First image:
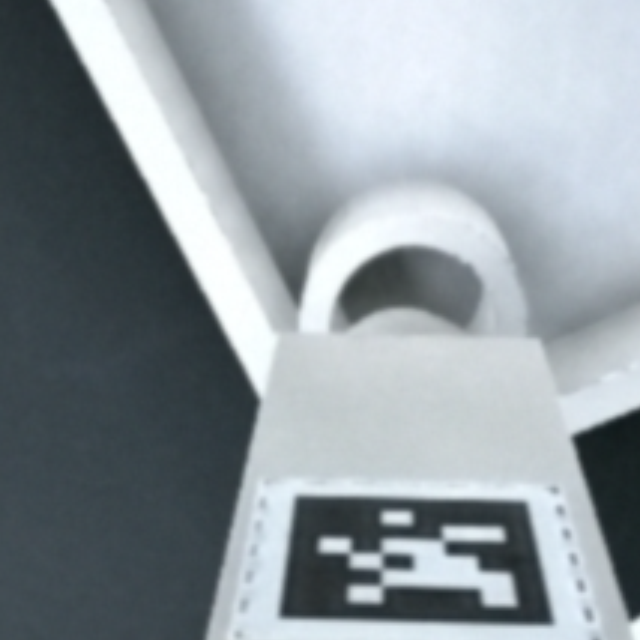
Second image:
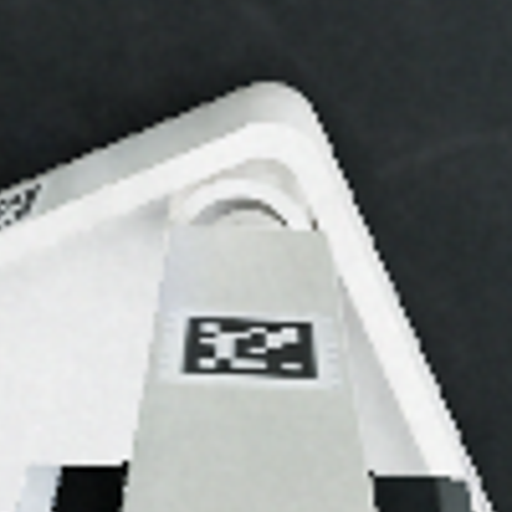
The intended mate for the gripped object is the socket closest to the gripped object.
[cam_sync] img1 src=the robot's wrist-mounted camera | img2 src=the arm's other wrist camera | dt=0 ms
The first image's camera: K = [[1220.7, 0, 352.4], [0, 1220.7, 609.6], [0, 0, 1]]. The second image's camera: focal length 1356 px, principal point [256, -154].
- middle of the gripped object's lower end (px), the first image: [401, 377]
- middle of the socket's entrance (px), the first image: [412, 331]
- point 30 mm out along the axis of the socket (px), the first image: [417, 402]
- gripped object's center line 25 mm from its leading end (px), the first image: [403, 452]
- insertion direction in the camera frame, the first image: [0.02, -0.49, 0.87]
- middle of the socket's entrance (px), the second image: [238, 250]
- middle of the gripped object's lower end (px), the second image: [246, 255]
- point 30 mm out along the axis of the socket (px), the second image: [237, 312]
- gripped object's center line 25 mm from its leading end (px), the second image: [246, 303]
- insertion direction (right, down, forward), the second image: [0.00, -0.11, 0.99]
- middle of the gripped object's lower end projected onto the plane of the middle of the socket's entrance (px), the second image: [247, 236]
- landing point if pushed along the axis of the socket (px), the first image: [400, 354]
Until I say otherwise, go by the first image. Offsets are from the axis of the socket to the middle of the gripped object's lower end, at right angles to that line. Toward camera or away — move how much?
3.2 mm toward the camera.
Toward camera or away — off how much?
3.2 mm away from the camera.
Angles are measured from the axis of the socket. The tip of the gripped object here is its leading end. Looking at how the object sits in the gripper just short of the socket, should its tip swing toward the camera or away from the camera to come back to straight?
Its tip should swing 2° away from the camera.
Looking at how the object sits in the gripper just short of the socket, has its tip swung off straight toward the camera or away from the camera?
Its tip has swung 2° toward the camera.
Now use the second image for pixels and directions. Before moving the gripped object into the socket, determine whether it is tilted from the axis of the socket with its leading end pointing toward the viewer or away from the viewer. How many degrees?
away, 3°
